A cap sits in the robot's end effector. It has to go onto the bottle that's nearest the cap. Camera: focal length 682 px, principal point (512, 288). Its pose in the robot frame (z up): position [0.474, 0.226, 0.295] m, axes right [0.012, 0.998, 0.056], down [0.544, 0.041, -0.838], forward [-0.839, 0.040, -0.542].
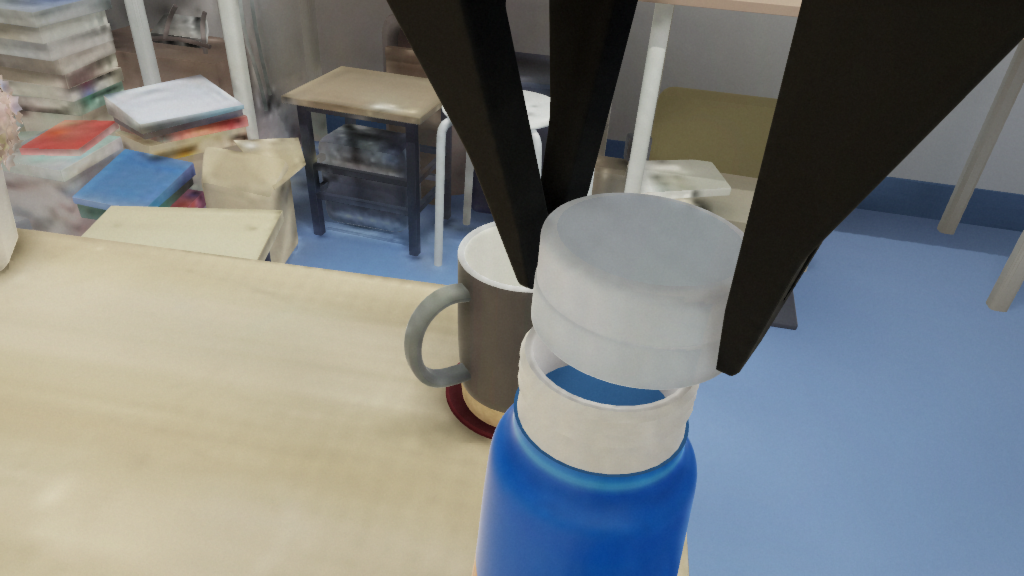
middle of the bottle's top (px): (610, 352)
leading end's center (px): (632, 323)
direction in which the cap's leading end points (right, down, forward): [-0.08, 0.84, 0.54]
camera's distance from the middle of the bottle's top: 13.5 cm
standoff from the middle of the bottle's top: 2.7 mm
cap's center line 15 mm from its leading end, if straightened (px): (644, 259)
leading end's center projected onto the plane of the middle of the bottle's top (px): (630, 334)
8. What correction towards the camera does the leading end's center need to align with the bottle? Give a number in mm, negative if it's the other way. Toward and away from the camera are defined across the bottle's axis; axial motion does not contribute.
7.1
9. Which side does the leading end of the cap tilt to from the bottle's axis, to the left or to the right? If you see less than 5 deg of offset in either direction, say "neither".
neither
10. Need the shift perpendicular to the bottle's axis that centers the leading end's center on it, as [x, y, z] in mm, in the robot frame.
[6.1, -4.9, 0.0]
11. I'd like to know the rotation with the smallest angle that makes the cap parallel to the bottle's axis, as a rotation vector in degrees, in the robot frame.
[1, 0, 0]
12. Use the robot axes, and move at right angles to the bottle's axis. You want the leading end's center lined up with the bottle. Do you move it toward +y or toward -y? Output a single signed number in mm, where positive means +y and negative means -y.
-4.9
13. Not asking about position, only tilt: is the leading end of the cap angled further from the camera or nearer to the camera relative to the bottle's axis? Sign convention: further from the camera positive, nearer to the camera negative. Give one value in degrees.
-1
